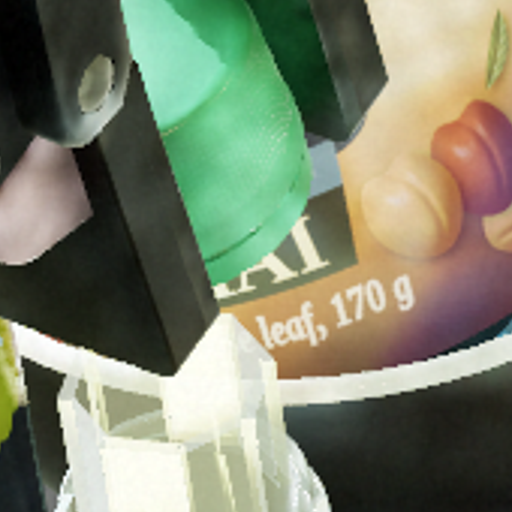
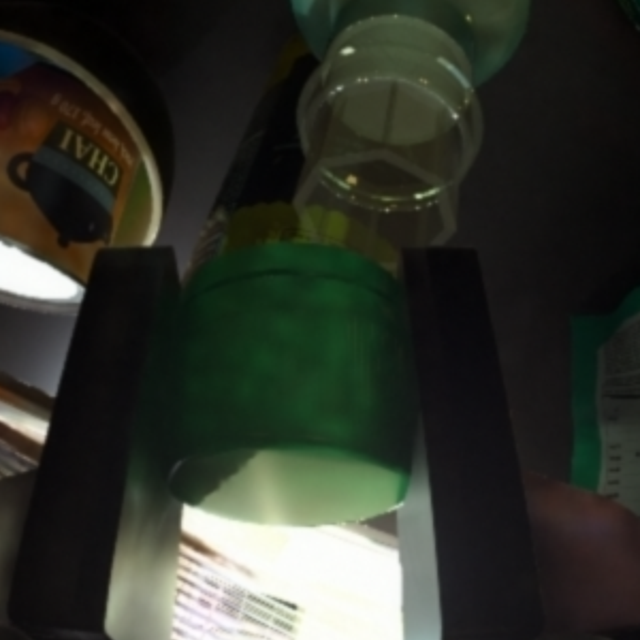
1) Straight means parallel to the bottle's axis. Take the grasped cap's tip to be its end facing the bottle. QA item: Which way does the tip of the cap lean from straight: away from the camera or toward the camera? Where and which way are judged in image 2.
The tip leans 5° toward the camera.

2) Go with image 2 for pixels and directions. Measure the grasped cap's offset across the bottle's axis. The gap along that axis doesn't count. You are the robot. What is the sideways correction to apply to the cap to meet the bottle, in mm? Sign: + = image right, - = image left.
+6.5 mm

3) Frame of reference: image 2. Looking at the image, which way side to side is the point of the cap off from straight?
Left

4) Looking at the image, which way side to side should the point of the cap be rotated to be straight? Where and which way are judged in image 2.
Right

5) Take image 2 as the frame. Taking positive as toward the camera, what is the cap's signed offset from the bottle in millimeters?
-0.8 mm

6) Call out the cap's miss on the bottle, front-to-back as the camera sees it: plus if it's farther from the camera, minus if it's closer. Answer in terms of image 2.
+0.8 mm

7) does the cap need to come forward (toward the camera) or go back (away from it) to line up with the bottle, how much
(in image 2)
forward, 0.8 mm
